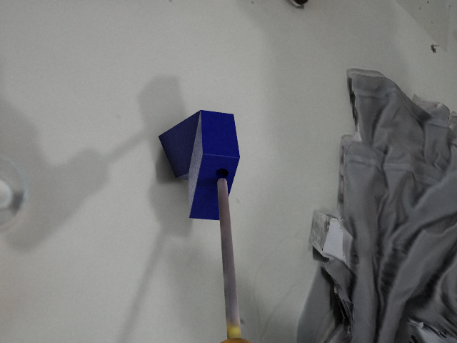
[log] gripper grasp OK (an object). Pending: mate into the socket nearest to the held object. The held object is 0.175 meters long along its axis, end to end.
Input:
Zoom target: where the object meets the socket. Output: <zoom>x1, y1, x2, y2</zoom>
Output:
<zoom>180, 130, 280, 230</zoom>
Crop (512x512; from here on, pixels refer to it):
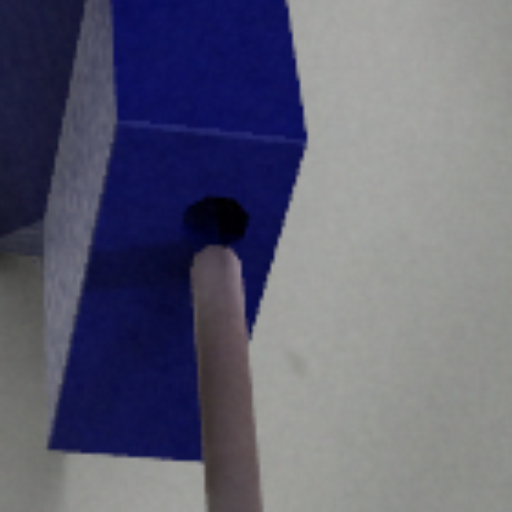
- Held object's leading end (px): x=215, y=265
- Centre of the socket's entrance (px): x=214, y=223
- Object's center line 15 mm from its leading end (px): x=222, y=369
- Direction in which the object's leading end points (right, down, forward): [-0.05, -0.59, 0.80]
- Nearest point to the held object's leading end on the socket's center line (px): x=216, y=240
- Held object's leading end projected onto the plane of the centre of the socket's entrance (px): x=214, y=248
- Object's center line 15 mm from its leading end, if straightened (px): x=226, y=381
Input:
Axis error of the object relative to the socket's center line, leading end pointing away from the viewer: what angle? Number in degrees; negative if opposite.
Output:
6
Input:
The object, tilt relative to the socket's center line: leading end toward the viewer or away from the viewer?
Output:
Away
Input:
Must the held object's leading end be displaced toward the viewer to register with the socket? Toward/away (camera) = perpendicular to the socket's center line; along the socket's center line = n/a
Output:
Yes
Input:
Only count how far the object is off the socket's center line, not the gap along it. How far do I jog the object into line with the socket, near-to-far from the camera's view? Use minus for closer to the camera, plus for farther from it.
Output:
-3.2 mm
